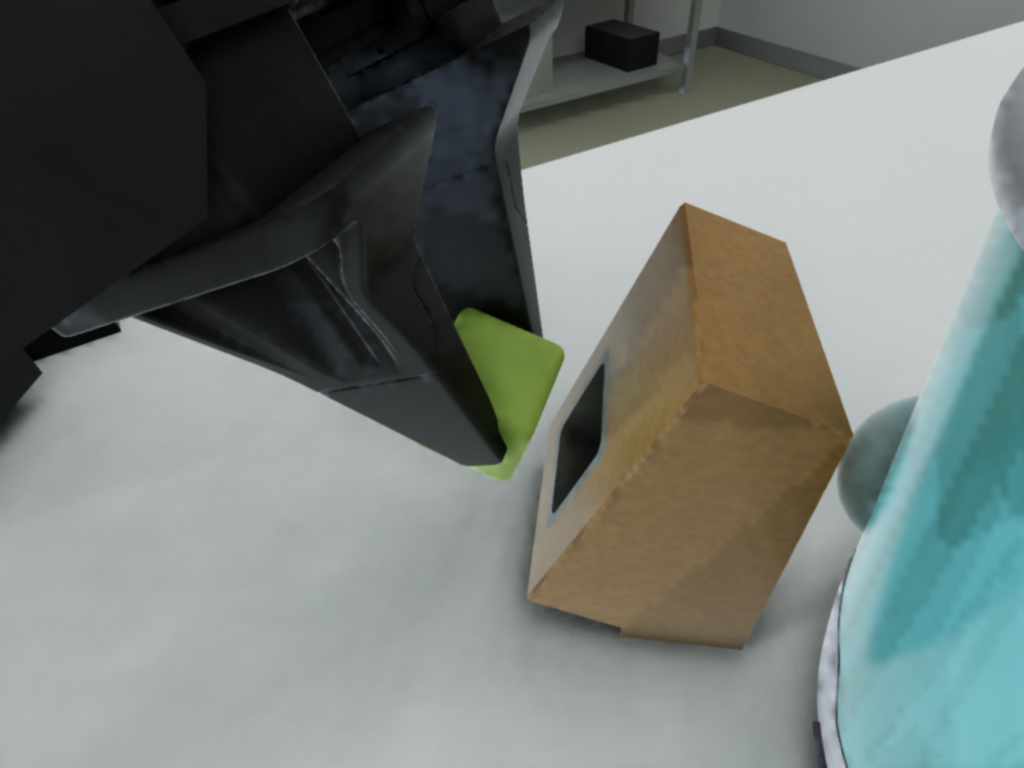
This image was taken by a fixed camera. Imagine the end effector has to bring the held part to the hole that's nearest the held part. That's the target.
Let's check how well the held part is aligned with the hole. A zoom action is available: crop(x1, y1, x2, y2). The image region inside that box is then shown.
crop(400, 300, 710, 610)
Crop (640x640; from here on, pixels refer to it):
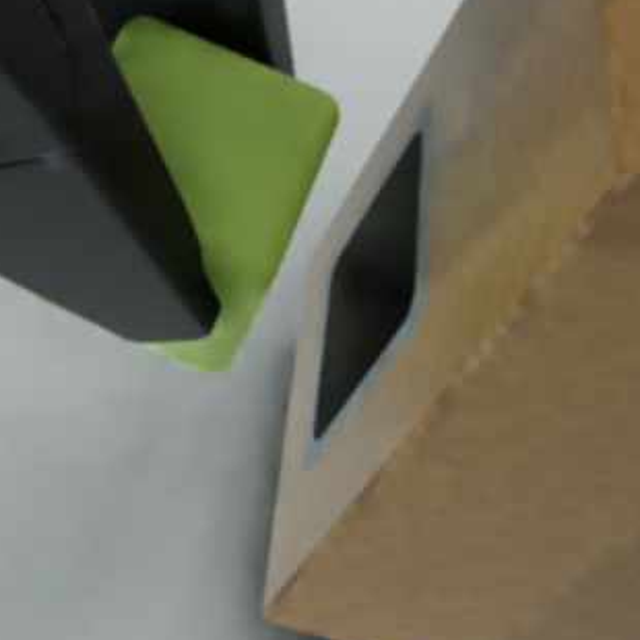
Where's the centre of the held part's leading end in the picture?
(285, 244)
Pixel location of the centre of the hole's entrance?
(367, 285)
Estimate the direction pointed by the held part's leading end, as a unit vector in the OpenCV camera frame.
[0.92, 0.39, -0.04]
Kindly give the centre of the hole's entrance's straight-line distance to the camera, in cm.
14.1 cm
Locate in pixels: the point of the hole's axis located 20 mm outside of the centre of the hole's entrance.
(199, 228)
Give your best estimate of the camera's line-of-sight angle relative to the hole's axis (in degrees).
75°
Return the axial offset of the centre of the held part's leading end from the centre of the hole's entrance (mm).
10.0 mm
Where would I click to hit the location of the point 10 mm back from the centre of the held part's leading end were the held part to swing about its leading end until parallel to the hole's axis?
(202, 216)
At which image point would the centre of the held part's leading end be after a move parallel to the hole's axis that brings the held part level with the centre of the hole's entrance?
(368, 272)
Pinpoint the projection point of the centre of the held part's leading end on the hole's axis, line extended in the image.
(284, 257)
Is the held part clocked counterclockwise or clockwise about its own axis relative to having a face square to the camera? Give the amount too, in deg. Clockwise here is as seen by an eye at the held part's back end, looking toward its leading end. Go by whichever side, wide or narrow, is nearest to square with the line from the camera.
Counterclockwise, 31°
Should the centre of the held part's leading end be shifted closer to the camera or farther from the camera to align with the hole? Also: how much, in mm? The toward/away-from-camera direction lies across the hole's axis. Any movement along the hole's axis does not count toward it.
Closer, 1.5 mm
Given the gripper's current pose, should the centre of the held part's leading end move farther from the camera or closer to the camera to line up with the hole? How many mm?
Closer, 1.5 mm
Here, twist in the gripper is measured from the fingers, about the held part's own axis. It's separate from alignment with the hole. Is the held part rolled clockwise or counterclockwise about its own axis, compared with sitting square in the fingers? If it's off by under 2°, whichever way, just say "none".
Clockwise
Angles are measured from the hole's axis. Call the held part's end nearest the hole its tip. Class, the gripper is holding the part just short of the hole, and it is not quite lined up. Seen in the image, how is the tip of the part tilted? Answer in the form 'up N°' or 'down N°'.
down 5°
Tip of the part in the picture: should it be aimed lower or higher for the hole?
higher
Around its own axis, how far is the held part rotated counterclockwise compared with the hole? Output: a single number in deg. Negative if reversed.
-13
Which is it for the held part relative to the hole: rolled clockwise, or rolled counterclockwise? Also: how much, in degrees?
Clockwise, 13°
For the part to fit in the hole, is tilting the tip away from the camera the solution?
Yes
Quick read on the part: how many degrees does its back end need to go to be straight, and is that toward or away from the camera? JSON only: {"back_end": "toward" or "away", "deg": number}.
{"back_end": "toward", "deg": 9}
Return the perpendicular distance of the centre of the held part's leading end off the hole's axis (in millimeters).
2.1 mm
